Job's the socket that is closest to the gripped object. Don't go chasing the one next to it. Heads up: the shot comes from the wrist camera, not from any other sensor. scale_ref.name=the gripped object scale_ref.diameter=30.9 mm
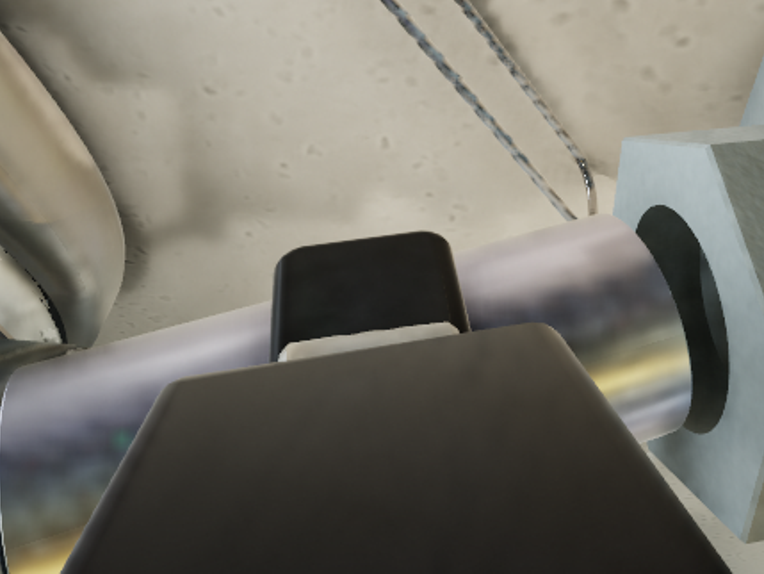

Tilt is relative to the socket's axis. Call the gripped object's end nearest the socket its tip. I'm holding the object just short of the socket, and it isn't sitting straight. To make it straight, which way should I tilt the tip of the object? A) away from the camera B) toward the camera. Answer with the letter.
B

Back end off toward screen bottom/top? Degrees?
Toward screen bottom, 8°
